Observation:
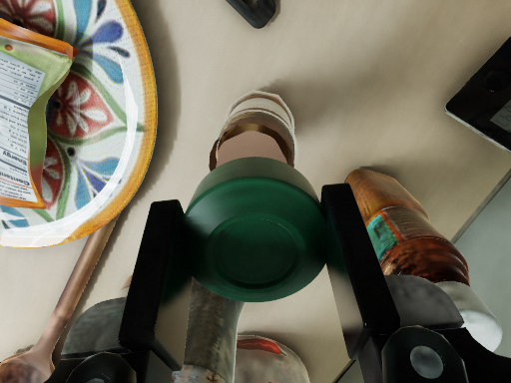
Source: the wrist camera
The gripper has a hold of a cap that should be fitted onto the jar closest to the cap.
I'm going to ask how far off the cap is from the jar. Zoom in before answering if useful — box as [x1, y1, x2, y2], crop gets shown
[160, 80, 400, 320]
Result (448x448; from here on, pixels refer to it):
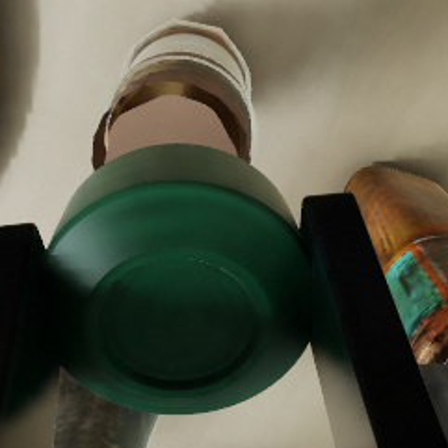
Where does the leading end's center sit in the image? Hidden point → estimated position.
[177, 254]
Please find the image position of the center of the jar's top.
[168, 161]
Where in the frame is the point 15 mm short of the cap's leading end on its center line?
[177, 309]
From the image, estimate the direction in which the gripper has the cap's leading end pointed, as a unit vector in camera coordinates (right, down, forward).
[0.00, -0.46, 0.89]
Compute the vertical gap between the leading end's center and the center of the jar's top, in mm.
35.7 mm
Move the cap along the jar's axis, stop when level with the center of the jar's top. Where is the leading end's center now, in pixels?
[185, 182]
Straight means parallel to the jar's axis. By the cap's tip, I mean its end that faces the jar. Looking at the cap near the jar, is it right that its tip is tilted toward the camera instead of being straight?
Yes
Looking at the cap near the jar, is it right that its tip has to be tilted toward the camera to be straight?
No
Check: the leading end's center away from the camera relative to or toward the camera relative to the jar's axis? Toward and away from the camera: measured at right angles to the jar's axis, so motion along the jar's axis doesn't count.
Away
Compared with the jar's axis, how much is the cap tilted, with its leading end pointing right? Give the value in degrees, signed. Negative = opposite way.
-4
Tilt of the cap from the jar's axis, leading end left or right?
Left
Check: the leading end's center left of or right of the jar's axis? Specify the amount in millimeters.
Right, 4.3 mm
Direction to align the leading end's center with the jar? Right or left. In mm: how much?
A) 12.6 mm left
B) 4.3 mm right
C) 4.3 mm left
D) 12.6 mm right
C
